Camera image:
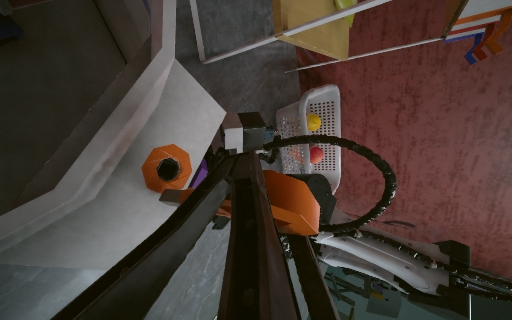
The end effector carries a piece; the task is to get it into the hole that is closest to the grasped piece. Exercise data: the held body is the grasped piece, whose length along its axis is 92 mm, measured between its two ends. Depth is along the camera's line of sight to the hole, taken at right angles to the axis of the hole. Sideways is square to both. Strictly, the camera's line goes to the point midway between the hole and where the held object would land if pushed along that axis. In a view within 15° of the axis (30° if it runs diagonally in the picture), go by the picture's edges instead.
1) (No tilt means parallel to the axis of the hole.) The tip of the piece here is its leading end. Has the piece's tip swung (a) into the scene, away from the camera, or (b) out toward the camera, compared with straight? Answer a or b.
b
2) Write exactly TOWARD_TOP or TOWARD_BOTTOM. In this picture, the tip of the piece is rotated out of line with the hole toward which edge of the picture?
TOWARD_BOTTOM
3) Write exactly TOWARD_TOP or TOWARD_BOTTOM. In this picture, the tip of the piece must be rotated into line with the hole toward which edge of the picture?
TOWARD_TOP
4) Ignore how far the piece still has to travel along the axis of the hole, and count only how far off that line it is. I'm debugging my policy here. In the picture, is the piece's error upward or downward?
Downward
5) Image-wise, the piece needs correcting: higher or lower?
Higher
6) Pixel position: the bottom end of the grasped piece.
(164, 197)
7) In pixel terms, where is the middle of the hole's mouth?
(169, 169)
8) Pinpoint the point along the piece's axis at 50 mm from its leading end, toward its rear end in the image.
(226, 202)
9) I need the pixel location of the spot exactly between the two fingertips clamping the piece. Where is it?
(267, 189)
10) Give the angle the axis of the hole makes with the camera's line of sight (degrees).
28 degrees
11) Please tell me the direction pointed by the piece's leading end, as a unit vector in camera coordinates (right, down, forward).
[-0.85, 0.05, 0.52]
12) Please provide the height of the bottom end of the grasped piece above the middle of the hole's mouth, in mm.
5.2 mm
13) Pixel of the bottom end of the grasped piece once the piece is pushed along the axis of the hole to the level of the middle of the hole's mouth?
(160, 195)
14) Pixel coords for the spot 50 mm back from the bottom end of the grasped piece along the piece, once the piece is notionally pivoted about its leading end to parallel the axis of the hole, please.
(216, 220)
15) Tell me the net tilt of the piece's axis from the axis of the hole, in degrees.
11 degrees
